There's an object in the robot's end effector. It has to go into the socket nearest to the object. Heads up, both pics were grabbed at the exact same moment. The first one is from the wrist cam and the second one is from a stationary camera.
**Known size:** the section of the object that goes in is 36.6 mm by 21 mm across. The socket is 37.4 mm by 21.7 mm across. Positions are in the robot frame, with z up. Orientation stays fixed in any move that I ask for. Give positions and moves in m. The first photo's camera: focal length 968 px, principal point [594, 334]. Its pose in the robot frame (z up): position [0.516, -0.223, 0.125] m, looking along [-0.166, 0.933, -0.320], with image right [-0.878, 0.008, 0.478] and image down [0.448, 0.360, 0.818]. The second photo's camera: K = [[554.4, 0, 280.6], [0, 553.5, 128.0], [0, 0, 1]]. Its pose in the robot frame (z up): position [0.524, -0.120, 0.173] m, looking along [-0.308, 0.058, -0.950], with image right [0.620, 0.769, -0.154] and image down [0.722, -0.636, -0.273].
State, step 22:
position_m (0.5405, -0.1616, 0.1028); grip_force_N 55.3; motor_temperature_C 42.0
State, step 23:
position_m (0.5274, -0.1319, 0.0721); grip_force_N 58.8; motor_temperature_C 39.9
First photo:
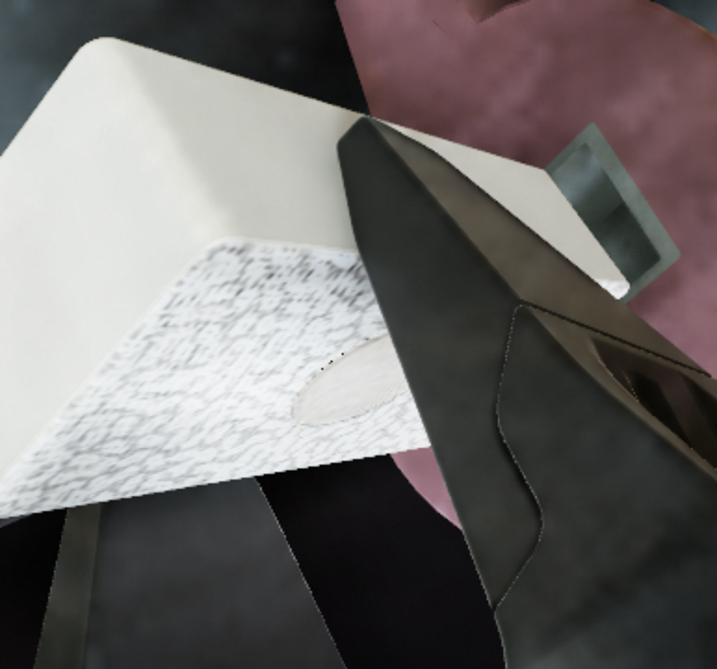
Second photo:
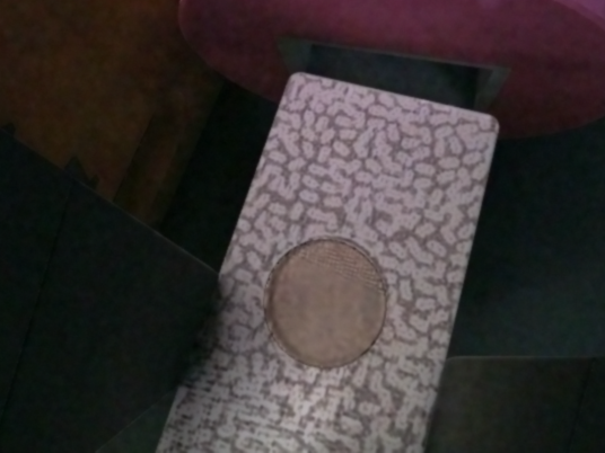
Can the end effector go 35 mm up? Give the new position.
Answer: (0.5274, -0.1319, 0.1071)
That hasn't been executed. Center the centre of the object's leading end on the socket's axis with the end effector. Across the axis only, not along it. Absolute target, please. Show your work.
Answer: Now at (0.5274, -0.1319, 0.0721)
Move by (-0.0020, -0.0016, -0.0046)
x: 0.5274 - 0.0020 = 0.5254
y: -0.1319 - 0.0016 = -0.1335
z: 0.0721 - 0.0046 = 0.0675
Answer: (0.5254, -0.1335, 0.0675)
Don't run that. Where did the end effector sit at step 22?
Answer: (0.5405, -0.1616, 0.1028)
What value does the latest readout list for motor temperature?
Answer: 39.9 C
